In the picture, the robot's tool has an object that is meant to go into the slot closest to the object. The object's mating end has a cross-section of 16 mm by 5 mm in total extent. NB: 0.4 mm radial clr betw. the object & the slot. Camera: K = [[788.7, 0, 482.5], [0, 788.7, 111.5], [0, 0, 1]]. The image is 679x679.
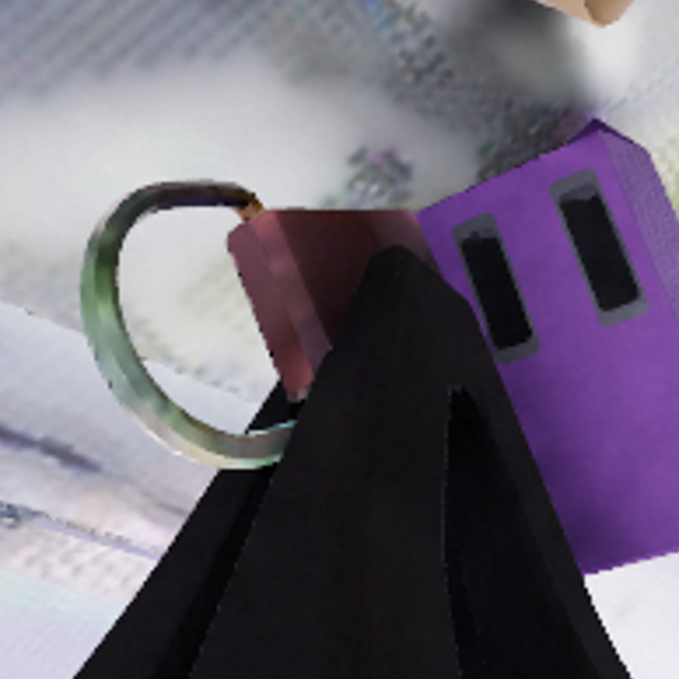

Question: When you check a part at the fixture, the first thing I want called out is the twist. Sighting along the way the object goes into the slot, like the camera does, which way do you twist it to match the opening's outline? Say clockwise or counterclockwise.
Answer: clockwise
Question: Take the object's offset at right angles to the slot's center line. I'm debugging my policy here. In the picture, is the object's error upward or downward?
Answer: Upward
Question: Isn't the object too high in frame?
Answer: Yes
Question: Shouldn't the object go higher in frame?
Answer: No
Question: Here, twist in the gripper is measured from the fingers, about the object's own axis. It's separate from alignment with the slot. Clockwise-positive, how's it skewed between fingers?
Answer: -7°
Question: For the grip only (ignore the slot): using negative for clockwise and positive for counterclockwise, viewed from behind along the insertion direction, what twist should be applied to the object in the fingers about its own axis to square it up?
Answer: -7°
